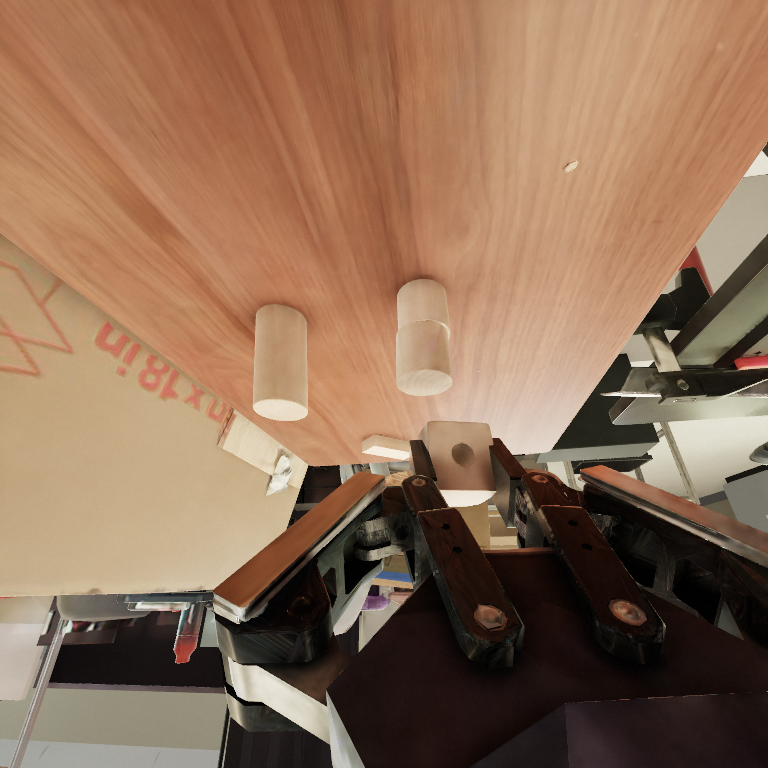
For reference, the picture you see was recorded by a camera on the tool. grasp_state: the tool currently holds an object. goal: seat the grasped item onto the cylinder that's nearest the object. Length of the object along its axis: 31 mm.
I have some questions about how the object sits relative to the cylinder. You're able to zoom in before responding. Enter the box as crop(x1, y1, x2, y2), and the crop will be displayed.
crop(300, 300, 530, 530)
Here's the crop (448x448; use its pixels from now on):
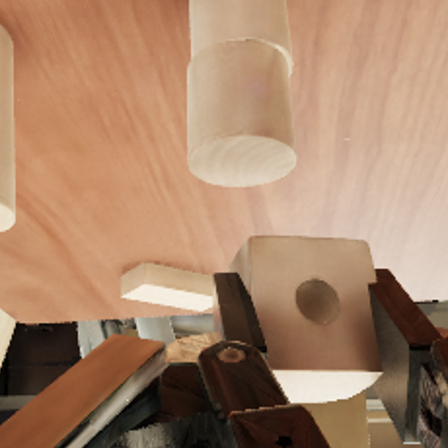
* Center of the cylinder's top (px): (242, 163)
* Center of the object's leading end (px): (289, 260)
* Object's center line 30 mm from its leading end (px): (304, 387)
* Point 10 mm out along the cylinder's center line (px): (244, 197)
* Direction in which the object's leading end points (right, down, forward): [-0.02, -0.86, 0.51]
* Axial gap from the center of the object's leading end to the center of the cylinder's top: 28 mm
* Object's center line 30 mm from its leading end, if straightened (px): (302, 388)
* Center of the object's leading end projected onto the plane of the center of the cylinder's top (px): (279, 159)
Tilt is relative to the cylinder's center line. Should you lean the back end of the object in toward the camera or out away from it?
away
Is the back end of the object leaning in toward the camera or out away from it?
toward
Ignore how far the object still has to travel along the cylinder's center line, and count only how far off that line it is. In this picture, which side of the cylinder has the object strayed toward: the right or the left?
It has strayed toward the right.
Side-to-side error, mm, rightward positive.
10 mm
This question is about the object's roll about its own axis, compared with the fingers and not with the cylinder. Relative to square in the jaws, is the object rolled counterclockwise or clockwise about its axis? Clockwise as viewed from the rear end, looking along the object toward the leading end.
Clockwise
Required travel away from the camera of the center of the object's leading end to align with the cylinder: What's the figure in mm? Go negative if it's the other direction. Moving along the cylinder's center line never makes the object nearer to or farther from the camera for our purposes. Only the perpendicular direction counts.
1
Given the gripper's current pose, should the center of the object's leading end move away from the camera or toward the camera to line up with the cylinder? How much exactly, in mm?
Away, 1 mm
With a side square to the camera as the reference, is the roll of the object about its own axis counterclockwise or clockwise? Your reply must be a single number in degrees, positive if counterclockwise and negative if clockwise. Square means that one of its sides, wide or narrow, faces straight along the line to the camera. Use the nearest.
-20
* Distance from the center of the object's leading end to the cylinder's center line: 10 mm
